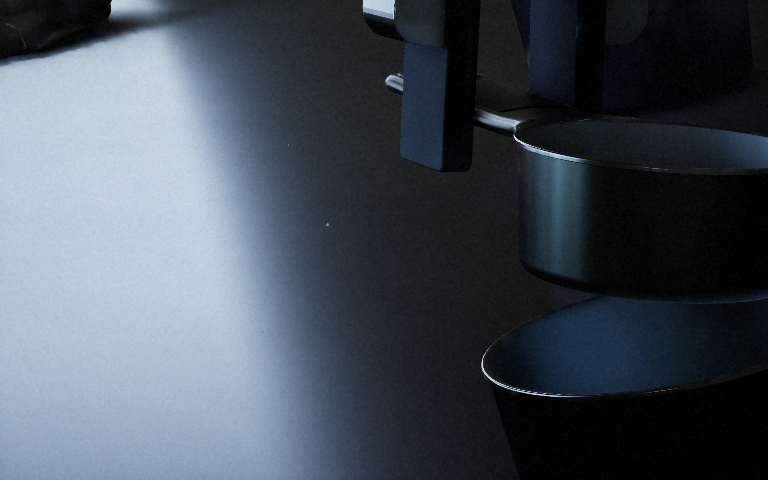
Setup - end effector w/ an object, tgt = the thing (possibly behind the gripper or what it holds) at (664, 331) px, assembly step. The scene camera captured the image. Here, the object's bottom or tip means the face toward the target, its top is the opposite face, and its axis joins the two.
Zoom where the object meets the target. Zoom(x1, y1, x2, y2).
zoom(338, 50, 768, 480)
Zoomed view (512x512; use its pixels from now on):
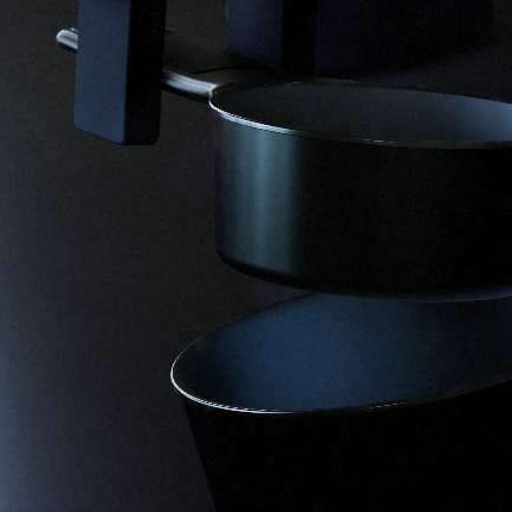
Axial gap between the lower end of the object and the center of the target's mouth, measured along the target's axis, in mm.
11.4 mm
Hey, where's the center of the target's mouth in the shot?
x=388, y=334
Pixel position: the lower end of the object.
x=379, y=268
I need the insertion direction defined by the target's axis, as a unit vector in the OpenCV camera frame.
[0.19, 0.95, 0.23]
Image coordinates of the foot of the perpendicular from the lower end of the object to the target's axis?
x=376, y=268
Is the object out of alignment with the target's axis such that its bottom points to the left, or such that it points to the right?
left
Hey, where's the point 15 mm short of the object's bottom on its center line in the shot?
x=386, y=177
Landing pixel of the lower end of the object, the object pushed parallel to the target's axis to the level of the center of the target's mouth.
x=391, y=334
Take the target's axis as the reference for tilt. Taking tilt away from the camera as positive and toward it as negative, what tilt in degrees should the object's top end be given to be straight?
-3°
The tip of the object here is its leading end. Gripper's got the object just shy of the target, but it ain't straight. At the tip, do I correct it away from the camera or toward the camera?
Away
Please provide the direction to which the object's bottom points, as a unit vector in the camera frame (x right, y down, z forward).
[-0.05, 0.98, 0.19]
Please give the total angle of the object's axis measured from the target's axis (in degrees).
14
